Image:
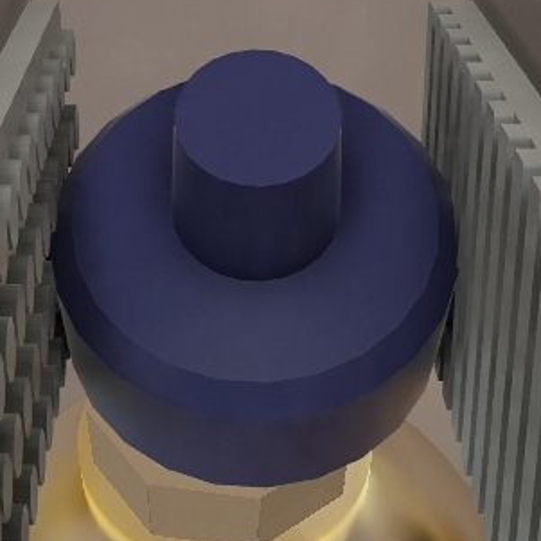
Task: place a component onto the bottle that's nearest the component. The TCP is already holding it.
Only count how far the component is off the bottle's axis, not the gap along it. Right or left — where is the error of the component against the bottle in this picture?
Right
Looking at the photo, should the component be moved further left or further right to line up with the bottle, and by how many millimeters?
Further left, 1.9 mm
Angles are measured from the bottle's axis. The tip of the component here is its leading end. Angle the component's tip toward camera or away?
toward
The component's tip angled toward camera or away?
away
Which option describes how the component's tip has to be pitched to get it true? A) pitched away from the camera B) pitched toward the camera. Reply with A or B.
B
